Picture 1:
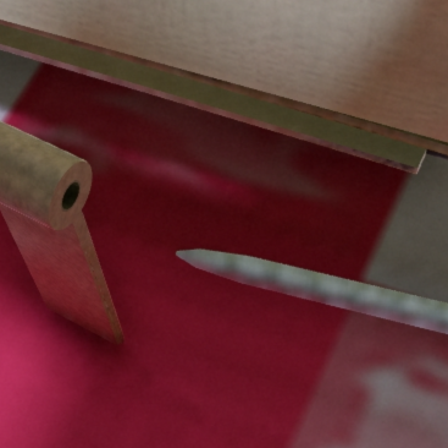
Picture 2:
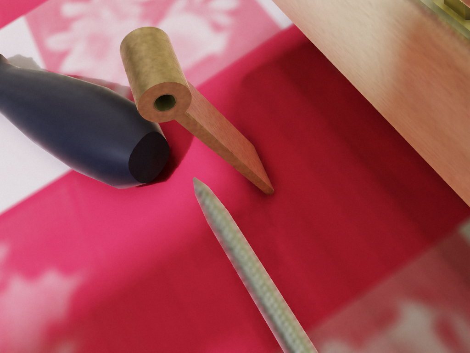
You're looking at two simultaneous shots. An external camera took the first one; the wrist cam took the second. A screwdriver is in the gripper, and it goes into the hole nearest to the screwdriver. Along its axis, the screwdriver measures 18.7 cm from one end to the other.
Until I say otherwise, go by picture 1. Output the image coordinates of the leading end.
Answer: [176, 253]
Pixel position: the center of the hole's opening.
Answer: [70, 196]
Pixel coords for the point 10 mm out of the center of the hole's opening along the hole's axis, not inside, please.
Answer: [118, 219]
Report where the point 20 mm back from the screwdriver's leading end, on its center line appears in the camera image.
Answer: [291, 280]
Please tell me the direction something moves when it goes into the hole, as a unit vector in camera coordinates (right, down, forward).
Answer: [-0.80, -0.46, 0.38]
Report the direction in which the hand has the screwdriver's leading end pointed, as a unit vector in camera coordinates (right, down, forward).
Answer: [-0.88, -0.28, 0.39]
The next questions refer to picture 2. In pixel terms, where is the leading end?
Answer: [194, 178]
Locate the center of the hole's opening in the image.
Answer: [165, 102]
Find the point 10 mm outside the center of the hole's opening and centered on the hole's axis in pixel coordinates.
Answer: [176, 134]
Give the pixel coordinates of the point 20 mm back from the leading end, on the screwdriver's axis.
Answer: [235, 246]
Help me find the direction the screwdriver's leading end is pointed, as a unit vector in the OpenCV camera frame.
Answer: [-0.43, -0.63, 0.65]
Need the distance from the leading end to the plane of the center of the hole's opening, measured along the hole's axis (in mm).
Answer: 21.5
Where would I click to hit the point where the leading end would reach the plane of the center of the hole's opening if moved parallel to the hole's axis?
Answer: [168, 106]
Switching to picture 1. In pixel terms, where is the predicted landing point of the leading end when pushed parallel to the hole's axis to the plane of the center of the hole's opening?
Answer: [72, 202]
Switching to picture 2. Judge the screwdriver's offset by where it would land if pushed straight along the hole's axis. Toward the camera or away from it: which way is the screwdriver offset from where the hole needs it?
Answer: Away
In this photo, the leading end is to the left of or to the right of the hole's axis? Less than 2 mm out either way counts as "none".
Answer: none
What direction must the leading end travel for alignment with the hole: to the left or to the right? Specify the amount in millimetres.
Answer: 0.5 mm left
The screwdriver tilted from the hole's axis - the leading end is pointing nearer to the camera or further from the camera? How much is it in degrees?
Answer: 8° further
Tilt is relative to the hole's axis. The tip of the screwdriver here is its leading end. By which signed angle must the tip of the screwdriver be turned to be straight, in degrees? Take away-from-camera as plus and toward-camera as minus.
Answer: -8°
